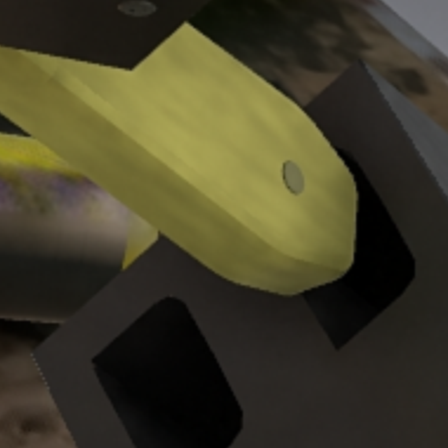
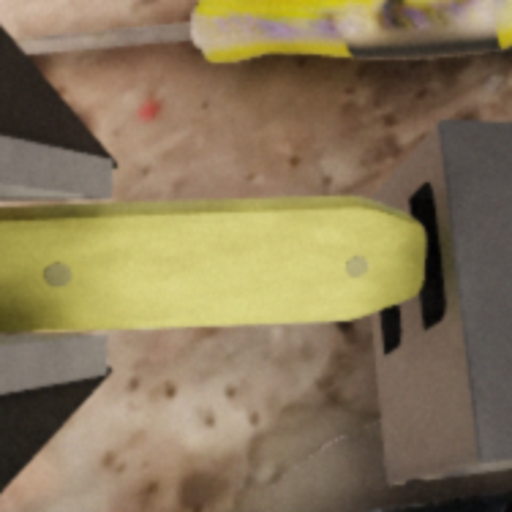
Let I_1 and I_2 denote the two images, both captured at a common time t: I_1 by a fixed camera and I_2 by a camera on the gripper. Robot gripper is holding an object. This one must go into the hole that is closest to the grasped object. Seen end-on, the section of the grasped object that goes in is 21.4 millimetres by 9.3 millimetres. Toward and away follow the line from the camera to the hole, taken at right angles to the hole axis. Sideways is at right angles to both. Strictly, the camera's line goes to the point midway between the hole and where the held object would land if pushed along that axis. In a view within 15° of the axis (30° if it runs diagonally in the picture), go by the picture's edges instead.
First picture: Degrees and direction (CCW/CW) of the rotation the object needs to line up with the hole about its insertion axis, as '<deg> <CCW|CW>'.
28.9 CCW
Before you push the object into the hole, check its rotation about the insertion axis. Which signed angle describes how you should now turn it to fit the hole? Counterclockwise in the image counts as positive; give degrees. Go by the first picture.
+28.9°
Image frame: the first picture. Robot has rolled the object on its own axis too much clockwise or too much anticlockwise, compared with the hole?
clockwise
